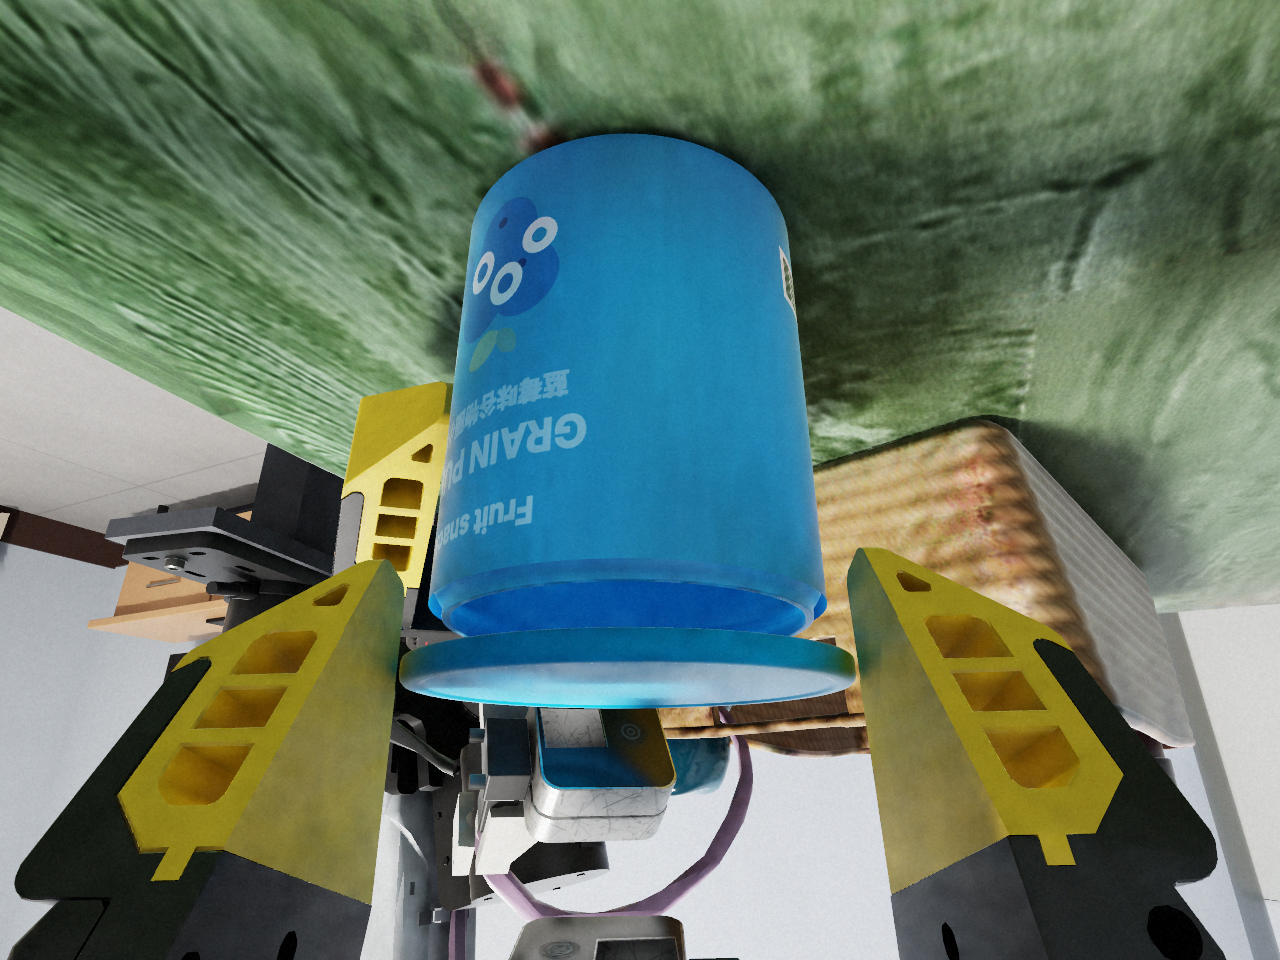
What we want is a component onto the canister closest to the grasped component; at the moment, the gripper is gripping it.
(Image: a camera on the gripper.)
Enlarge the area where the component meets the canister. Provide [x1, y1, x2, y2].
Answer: [260, 80, 1020, 840]
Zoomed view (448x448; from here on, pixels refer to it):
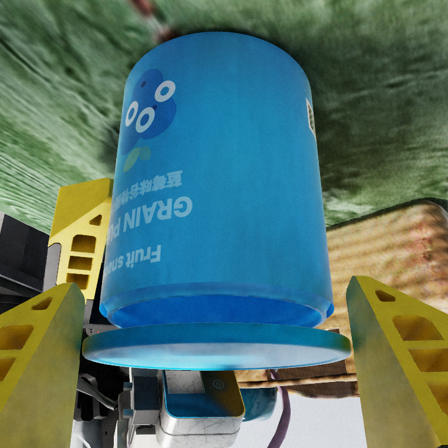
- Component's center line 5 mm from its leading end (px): (217, 359)
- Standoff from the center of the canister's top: 11 mm
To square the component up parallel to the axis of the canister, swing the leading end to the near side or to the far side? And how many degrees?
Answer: 1° to the far side
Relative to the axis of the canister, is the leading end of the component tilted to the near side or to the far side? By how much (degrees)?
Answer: 1° to the near side
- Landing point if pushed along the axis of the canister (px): (217, 319)
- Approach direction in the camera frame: [0.00, -0.92, 0.39]
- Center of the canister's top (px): (217, 322)
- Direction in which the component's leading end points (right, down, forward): [0.00, -0.93, 0.38]
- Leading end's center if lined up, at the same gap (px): (217, 348)
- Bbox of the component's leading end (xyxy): [84, 322, 349, 359]
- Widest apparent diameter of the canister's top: 220 px
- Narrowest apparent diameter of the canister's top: 47 px
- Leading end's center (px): (217, 345)
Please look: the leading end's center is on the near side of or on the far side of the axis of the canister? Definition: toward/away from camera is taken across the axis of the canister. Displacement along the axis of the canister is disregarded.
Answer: Near side
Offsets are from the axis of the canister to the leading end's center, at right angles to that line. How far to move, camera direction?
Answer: 7 mm away from the camera.
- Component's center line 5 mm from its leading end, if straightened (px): (217, 359)
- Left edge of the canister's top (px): (108, 322)
